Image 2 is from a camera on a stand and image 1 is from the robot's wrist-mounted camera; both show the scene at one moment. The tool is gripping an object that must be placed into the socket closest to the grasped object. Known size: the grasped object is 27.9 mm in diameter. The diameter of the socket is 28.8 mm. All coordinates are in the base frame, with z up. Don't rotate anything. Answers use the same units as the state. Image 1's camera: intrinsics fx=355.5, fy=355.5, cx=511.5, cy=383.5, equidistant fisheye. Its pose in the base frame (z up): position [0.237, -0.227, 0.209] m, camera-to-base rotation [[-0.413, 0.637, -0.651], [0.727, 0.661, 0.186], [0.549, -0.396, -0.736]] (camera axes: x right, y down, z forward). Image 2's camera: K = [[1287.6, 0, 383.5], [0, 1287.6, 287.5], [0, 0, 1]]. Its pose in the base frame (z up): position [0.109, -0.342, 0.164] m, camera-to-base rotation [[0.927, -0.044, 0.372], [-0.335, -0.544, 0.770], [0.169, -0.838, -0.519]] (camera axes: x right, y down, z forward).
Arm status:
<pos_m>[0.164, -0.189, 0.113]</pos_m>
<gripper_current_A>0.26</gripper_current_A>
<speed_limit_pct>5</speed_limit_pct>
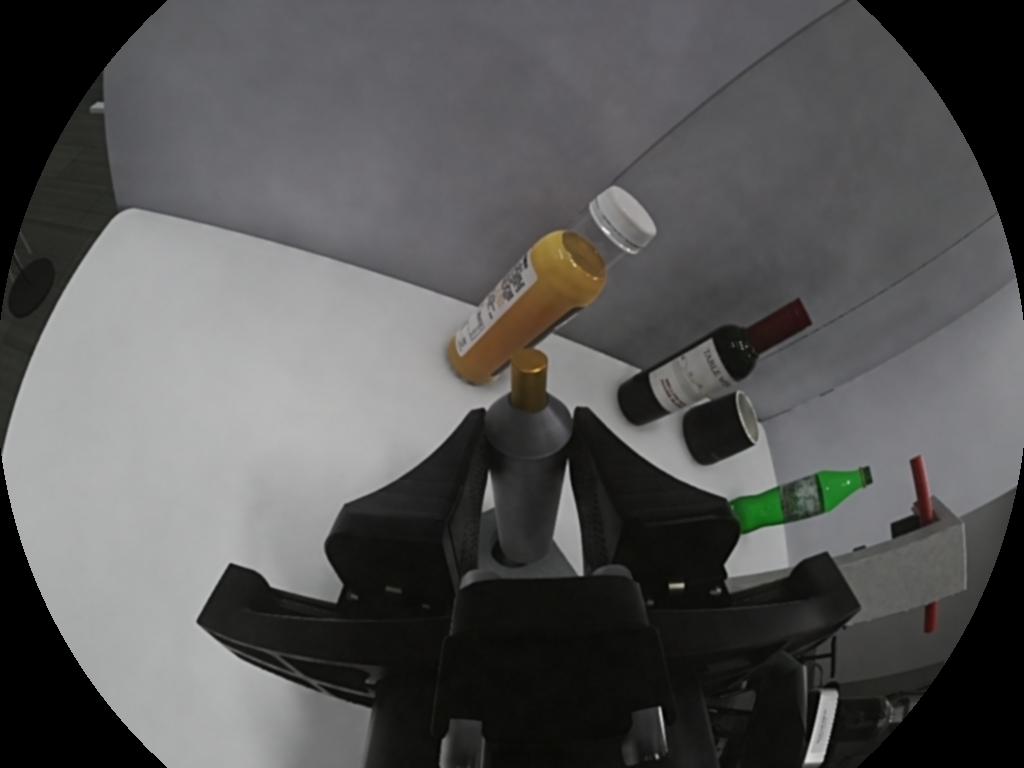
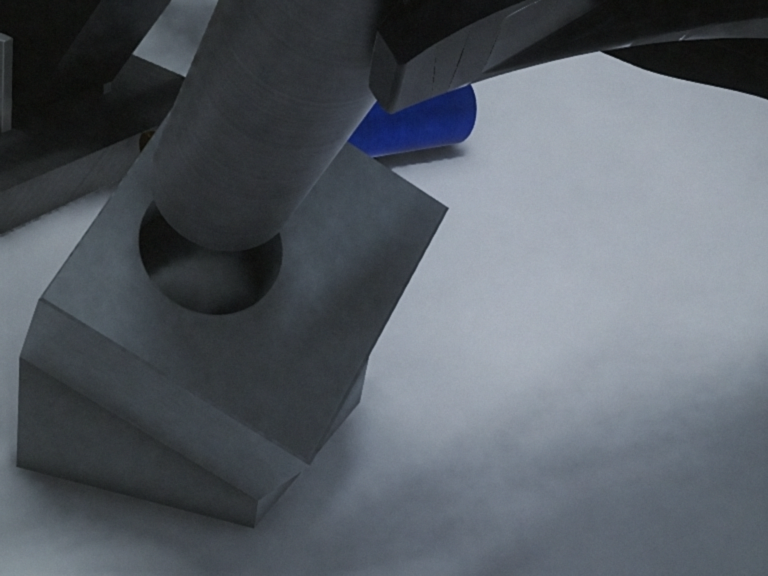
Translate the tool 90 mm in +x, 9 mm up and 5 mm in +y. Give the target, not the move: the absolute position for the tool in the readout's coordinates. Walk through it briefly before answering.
Now at [0.164, -0.189, 0.113]
Move by [0.090, 0.005, 0.009]
x: 0.164 + 0.090 = 0.254
y: -0.189 + 0.005 = -0.184
z: 0.113 + 0.009 = 0.122
=> [0.254, -0.184, 0.122]

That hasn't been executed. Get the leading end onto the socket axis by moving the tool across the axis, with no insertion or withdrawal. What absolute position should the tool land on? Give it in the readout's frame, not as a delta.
[0.164, -0.195, 0.109]
